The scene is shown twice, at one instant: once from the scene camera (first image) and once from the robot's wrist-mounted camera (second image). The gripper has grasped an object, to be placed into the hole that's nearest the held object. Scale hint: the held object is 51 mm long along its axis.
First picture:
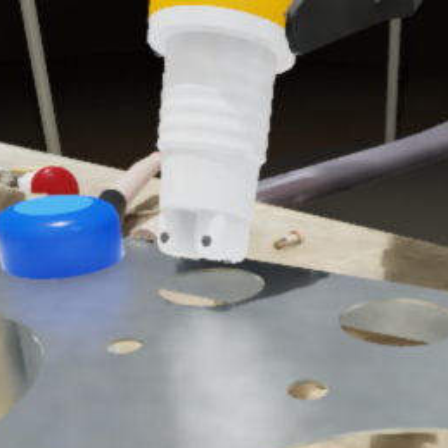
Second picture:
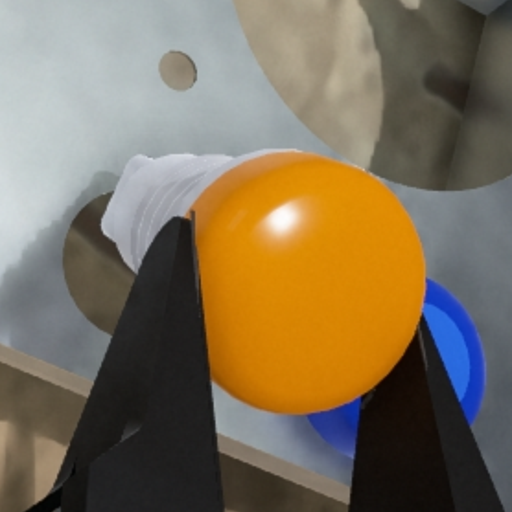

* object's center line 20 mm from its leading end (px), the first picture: (211, 152)
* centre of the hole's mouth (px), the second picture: (134, 264)

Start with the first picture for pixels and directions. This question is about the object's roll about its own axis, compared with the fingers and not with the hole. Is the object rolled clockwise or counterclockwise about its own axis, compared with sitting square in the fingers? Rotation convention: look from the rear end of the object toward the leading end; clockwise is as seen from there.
clockwise
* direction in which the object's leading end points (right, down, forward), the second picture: [-0.31, -0.15, 0.94]
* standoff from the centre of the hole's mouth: 7.7 mm

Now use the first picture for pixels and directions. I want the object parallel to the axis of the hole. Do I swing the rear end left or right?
left
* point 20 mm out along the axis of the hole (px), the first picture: (203, 186)

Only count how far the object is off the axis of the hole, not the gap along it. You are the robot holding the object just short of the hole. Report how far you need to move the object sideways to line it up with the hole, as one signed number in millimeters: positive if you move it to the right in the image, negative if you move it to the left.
+1.6 mm

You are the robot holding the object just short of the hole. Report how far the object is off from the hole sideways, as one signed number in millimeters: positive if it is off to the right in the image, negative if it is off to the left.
-1.6 mm
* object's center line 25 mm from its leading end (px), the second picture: (226, 246)
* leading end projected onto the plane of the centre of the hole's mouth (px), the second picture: (131, 219)
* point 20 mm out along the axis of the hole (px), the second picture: (200, 238)

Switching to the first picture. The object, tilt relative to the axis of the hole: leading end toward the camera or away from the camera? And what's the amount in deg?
20 degrees toward
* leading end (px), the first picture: (201, 260)

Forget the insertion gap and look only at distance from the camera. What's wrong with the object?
Too close to the camera.

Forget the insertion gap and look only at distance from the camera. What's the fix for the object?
Move it away from the camera.
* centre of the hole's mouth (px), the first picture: (211, 285)
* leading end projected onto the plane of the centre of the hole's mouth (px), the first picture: (204, 297)
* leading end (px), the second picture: (155, 208)

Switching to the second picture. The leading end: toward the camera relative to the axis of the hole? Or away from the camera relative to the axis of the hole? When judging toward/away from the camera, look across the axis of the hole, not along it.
away

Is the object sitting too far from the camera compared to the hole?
Yes
